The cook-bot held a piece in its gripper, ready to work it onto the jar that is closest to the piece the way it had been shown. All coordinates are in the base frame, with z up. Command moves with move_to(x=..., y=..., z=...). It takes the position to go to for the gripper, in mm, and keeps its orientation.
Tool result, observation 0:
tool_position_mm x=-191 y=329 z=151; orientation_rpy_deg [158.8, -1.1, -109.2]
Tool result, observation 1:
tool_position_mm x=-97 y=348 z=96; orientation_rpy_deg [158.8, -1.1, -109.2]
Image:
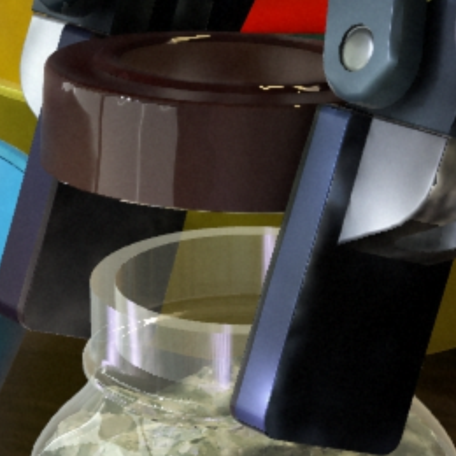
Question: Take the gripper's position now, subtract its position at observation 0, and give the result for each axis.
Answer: x=94 y=19 z=-55
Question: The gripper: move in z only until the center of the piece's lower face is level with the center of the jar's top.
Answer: move_to(x=-97, y=348, z=82)
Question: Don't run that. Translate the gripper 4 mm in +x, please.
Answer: move_to(x=-93, y=348, z=96)
